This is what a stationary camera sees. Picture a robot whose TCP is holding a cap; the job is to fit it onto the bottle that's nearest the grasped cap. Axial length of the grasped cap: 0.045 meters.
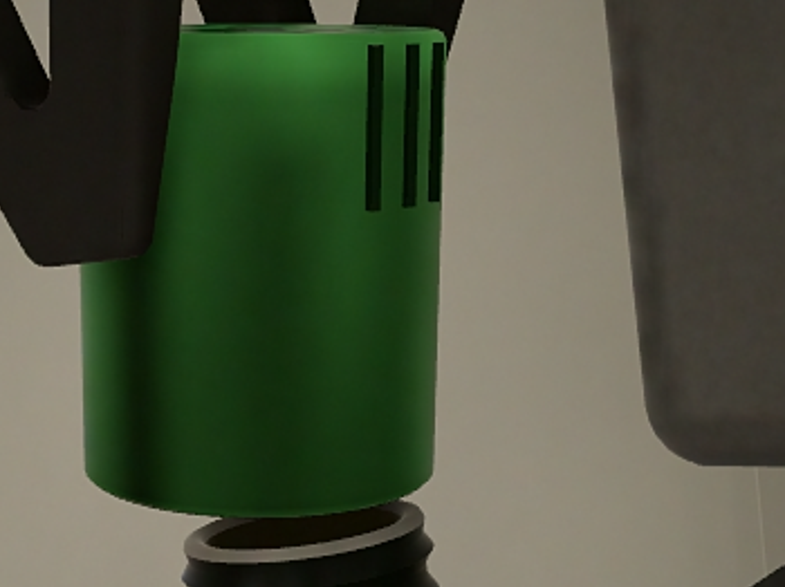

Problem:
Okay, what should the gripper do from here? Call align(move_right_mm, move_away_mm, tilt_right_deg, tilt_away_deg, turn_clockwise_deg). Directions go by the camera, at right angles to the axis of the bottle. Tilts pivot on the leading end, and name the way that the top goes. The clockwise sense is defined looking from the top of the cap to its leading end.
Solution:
align(3.7, -4.2, -8, 6, 0)
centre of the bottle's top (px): [302, 522]
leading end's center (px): [259, 468]
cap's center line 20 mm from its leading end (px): [259, 280]
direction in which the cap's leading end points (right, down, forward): [0.00, 0.96, 0.26]
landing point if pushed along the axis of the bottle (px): [266, 519]
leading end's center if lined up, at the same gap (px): [295, 470]
